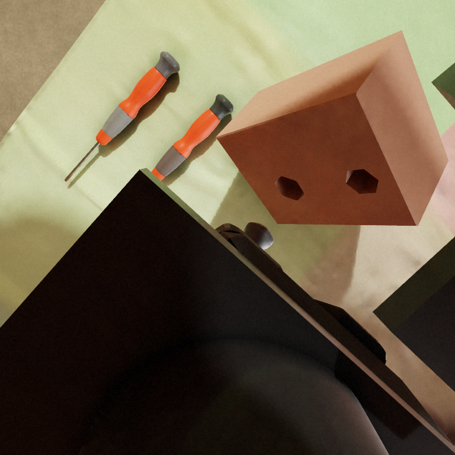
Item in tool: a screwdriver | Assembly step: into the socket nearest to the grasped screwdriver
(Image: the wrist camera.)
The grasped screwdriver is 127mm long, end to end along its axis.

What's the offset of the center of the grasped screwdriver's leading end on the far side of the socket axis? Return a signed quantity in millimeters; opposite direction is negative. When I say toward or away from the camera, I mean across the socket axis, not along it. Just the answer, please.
-12.3

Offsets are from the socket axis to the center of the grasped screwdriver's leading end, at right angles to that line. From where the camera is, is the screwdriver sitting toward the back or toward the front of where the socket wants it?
front

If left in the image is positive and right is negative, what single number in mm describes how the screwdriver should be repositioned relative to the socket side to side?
+1.1 mm

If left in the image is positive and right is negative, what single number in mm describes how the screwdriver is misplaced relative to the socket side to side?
-1.1 mm

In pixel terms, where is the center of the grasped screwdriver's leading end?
[261, 230]

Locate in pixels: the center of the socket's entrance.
[289, 188]

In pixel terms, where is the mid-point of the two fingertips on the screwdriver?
[223, 281]

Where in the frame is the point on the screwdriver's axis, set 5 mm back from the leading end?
[256, 237]

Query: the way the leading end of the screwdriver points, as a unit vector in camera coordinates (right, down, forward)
[0.55, -0.72, 0.42]

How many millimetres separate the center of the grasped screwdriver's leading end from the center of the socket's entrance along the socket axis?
39.4 mm

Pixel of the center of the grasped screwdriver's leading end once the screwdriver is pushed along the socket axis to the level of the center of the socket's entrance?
[298, 179]

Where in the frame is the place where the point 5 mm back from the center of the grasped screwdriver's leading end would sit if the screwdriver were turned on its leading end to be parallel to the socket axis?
[256, 237]

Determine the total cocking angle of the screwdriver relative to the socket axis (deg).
1
